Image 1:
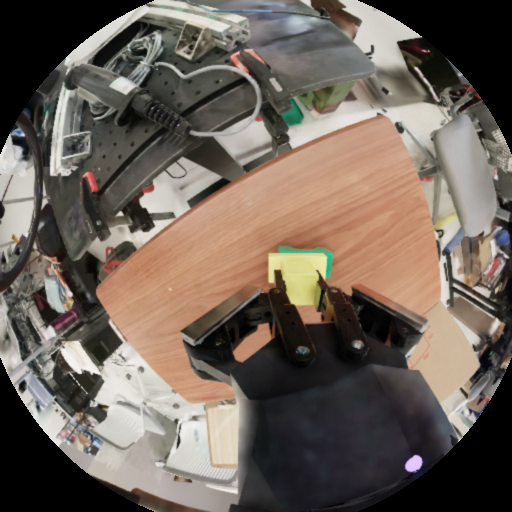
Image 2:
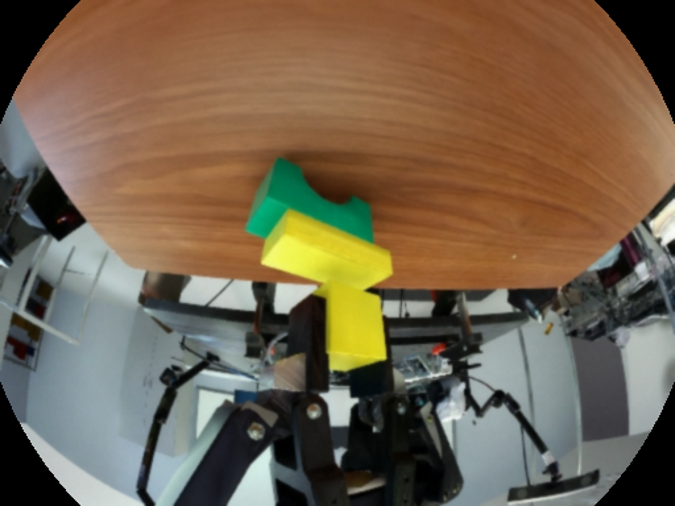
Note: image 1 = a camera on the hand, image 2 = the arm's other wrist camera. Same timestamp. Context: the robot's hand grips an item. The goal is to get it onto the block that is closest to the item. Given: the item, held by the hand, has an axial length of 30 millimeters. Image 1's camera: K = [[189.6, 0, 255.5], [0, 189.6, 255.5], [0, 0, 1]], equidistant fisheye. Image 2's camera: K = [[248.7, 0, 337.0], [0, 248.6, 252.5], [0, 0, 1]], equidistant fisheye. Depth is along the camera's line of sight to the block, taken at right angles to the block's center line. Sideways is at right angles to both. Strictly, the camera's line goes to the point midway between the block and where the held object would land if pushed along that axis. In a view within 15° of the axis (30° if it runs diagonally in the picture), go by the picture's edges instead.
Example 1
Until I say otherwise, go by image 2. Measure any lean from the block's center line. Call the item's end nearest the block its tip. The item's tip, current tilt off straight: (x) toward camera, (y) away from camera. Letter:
y
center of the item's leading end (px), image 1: (294, 274)
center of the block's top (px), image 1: (298, 270)
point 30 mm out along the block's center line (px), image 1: (302, 281)
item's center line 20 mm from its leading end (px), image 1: (297, 284)
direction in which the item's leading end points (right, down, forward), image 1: [0.05, -0.33, 0.94]
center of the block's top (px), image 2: (328, 270)
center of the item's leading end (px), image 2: (337, 300)
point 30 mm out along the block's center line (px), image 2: (327, 330)
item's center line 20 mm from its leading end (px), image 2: (338, 341)
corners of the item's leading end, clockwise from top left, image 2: (295, 304), (328, 278), (381, 295), (344, 317)
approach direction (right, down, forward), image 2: [0.00, -0.84, 0.55]
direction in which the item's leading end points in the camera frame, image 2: [-0.03, -0.79, 0.61]
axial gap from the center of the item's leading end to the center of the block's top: 14 mm
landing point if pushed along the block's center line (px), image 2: (337, 273)
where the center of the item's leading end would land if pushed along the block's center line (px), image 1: (292, 270)
